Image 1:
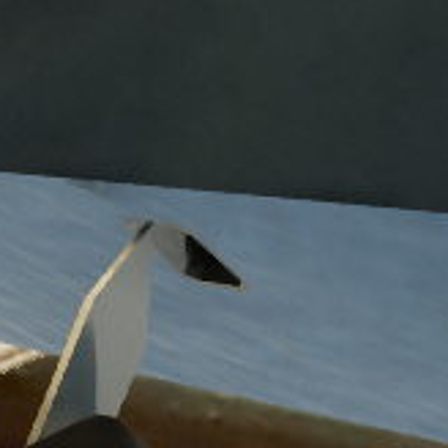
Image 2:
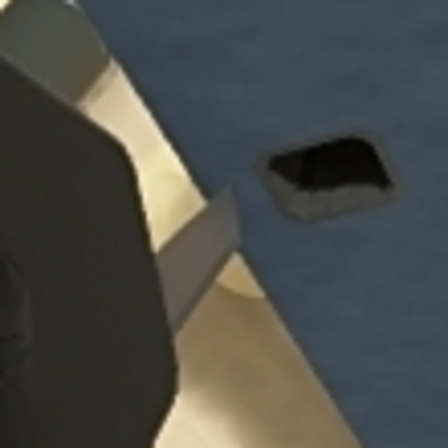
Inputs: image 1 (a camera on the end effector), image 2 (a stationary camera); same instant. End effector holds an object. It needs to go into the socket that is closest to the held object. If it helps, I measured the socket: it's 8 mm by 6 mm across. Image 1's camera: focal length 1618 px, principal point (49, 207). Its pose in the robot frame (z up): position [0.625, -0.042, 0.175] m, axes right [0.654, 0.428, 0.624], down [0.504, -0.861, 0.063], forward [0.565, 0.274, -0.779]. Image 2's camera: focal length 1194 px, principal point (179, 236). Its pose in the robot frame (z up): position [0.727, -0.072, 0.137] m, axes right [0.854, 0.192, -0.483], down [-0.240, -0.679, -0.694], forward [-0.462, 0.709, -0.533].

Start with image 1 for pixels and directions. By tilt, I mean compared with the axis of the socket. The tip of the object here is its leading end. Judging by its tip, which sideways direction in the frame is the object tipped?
Left
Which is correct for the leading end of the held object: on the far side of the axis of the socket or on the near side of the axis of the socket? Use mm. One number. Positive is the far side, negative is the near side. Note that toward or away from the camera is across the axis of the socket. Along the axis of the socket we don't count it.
-6
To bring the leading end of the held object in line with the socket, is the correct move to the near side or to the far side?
far side
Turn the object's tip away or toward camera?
toward
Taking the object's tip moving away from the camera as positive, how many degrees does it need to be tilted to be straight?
-11.9°
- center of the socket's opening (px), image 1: (187, 255)
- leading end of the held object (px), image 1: (150, 223)
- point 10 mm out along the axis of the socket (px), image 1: (126, 376)
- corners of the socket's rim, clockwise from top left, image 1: (125, 222), (184, 229), (249, 288), (190, 279)
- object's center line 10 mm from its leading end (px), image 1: (102, 346)
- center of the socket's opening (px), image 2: (328, 178)
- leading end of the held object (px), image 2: (235, 185)
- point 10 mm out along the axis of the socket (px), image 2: (307, 281)
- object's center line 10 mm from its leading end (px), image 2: (182, 263)
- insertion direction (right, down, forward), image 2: [0.22, -0.69, 0.69]
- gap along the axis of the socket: 1 mm
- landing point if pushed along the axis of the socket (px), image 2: (238, 176)
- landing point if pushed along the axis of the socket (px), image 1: (156, 211)
